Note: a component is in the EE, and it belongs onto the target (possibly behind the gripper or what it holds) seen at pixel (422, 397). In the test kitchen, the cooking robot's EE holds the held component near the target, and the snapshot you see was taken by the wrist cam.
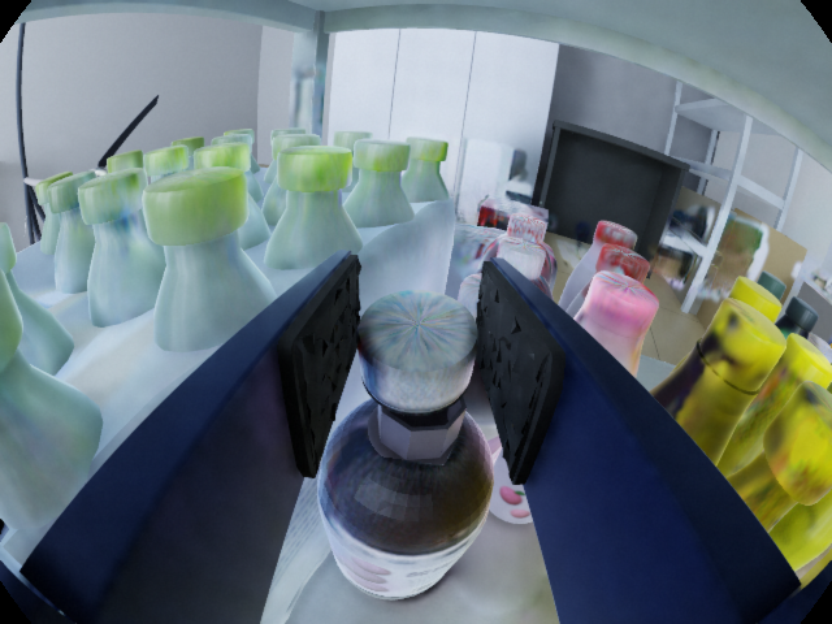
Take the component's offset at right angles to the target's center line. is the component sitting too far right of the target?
no

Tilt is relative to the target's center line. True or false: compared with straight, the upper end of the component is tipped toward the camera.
True

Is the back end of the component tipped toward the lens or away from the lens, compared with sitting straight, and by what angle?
Toward the lens, 9°

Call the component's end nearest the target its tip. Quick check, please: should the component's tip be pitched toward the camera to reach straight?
Yes

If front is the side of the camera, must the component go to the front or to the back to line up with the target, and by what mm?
To the front, 4 mm.

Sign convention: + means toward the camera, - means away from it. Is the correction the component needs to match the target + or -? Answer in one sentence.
The correction is +.

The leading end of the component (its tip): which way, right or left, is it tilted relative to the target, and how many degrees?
Right, 4°
